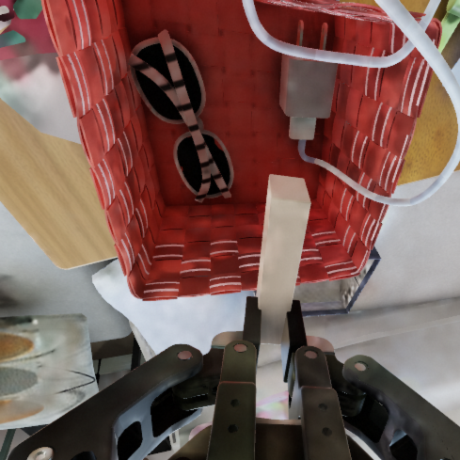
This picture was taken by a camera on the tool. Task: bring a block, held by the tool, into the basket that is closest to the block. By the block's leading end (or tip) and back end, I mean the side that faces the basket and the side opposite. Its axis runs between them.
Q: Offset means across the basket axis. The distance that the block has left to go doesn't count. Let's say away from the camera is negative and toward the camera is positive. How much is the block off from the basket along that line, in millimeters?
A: -29.6 mm
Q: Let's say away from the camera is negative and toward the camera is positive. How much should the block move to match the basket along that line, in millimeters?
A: +29.6 mm
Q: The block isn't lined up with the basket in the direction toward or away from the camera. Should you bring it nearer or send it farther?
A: Nearer
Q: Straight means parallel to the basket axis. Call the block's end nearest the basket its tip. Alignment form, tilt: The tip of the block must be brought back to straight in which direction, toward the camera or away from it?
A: The tip must be brought back 8° toward the camera.
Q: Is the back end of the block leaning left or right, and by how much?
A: Left, 6°
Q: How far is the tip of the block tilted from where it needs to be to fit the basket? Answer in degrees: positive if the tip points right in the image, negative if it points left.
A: +6°
